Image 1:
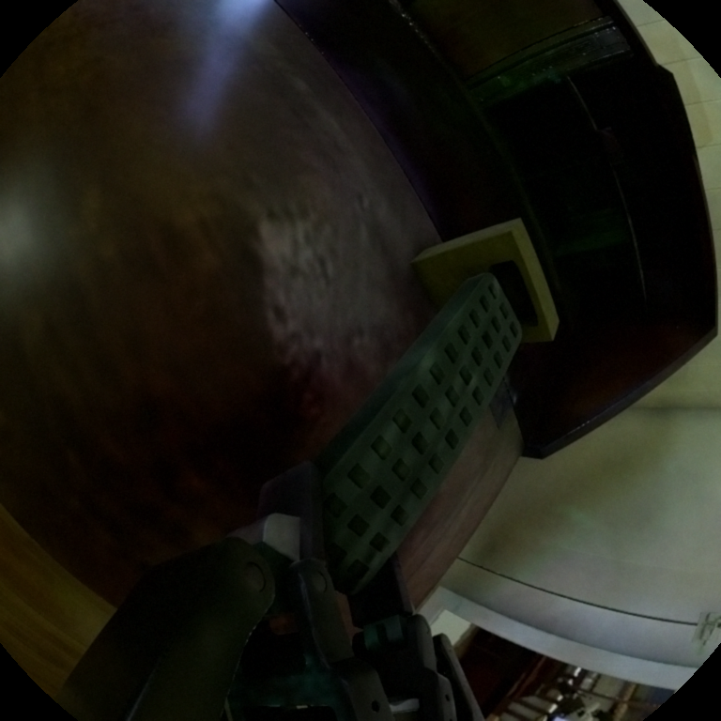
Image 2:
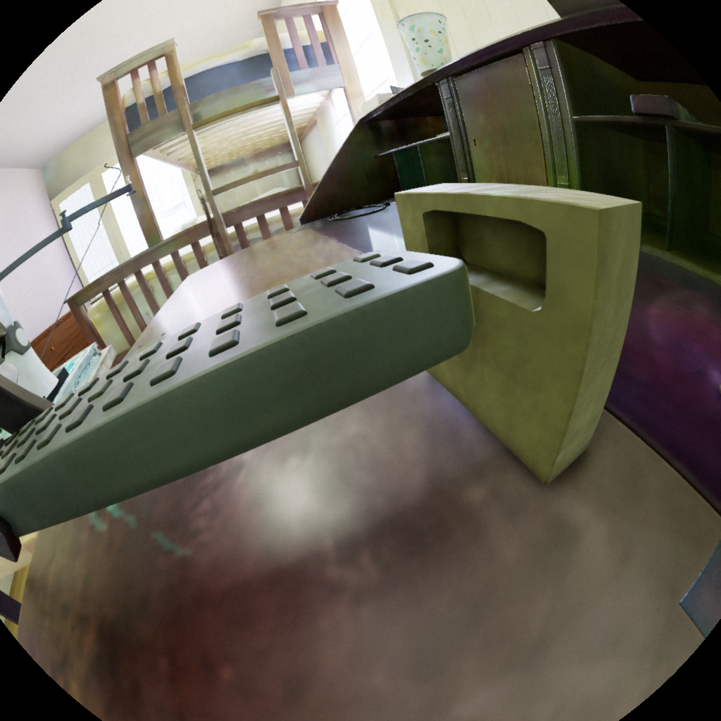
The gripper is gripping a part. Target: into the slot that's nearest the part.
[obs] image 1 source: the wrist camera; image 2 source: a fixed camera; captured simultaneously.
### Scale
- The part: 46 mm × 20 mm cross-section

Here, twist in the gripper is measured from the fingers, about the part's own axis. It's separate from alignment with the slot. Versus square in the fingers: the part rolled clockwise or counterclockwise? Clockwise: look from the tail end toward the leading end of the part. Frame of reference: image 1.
Counterclockwise
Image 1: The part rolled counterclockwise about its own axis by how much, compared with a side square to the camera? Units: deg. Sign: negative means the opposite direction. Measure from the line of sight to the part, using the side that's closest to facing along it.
-36
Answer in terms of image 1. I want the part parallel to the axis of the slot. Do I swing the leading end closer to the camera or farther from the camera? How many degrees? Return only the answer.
0 degrees
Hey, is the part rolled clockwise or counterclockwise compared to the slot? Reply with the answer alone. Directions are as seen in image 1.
Counterclockwise
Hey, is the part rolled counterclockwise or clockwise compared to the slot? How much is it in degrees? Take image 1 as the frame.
Counterclockwise, 6 degrees
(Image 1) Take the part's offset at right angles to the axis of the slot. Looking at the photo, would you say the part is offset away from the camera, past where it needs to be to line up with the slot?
Yes
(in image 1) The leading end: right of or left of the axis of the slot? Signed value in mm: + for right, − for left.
-7
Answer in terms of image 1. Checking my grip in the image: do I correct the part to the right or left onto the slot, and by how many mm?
Right, 7 mm
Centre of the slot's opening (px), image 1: (514, 296)
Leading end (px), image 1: (496, 304)
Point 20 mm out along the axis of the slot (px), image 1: (504, 314)
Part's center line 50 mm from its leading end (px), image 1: (462, 359)
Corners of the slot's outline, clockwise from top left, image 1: (485, 266), (514, 259), (540, 325), (512, 328)
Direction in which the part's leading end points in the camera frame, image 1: [0.61, -0.65, 0.46]
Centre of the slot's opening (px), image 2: (474, 251)
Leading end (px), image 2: (428, 283)
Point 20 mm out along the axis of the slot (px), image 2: (410, 272)
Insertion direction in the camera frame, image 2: [0.90, -0.39, 0.18]
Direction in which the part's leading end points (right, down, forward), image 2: [0.90, -0.40, 0.18]
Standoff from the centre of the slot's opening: 13 mm
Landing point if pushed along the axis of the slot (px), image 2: (467, 269)
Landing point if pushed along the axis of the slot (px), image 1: (503, 292)
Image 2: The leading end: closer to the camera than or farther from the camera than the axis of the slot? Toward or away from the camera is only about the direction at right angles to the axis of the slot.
Farther
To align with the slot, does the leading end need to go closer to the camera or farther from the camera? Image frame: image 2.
Closer
